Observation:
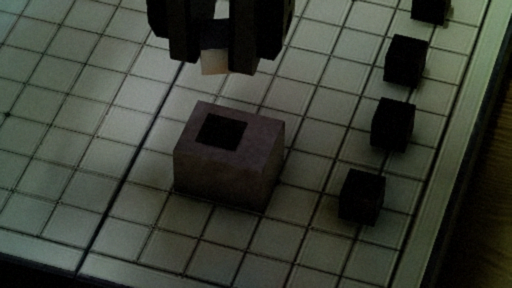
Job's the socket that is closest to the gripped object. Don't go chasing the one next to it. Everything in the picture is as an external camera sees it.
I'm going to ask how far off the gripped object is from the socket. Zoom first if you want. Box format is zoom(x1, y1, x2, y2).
zoom(130, 0, 350, 220)
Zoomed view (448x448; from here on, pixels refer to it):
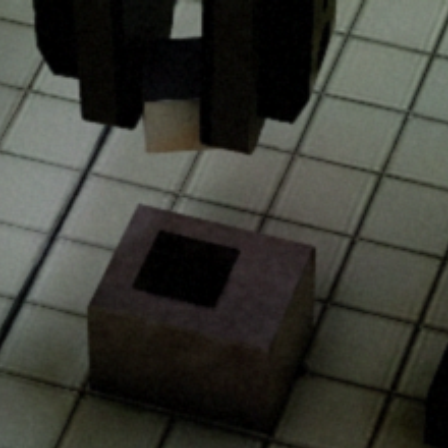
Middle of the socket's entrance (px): (186,268)
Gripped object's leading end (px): (184,120)
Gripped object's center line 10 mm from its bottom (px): (183,71)
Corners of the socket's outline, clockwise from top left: (159,229), (241,249), (213,308), (131,288)
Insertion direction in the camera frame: [-0.01, 0.69, 0.73]
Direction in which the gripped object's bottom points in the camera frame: [-0.01, 0.62, 0.79]
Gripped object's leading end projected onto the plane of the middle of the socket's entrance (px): (184,270)
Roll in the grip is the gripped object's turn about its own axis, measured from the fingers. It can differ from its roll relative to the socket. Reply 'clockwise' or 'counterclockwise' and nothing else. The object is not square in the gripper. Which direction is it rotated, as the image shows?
counterclockwise
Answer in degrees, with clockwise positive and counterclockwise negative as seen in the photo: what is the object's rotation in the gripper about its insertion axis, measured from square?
-20°
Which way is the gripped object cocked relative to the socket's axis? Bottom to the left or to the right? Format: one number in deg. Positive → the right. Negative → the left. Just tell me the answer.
0
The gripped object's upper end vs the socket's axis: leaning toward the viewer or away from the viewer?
Toward
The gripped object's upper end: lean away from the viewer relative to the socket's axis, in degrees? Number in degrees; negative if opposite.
-5
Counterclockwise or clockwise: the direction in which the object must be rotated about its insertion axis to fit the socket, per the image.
clockwise
